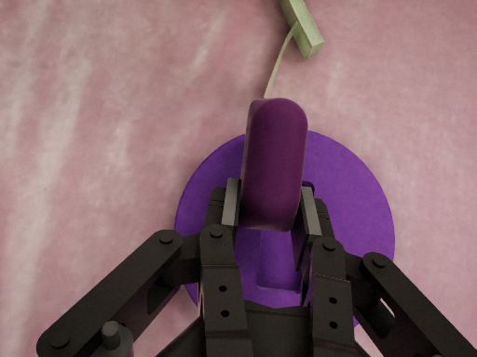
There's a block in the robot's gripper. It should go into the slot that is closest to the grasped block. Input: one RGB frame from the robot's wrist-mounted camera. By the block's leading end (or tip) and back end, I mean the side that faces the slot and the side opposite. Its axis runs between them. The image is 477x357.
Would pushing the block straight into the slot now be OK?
No. Tilt the block's back end 5° up in the image, pivoting on its leading end. Move the block 12.9 mm right and 34.3 mm down in the image. Then push it straight in.
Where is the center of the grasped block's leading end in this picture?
[267, 168]
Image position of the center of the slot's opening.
[285, 234]
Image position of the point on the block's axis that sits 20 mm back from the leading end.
[272, 163]
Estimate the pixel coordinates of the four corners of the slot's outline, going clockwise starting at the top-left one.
[267, 176], [315, 182], [304, 294], [254, 288]
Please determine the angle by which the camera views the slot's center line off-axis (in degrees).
10°
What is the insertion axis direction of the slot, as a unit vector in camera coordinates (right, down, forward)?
[-0.04, 0.16, 0.99]
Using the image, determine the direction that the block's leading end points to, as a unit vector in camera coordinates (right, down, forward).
[-0.03, 0.08, 1.00]
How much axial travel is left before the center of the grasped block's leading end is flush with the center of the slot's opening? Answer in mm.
Unclear from nearly end-on: roughly 14 to 37 mm. A look from the side would help.
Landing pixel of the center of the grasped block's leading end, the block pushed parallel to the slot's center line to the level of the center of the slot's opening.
[262, 175]
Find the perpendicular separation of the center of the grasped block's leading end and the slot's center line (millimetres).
36.7 mm
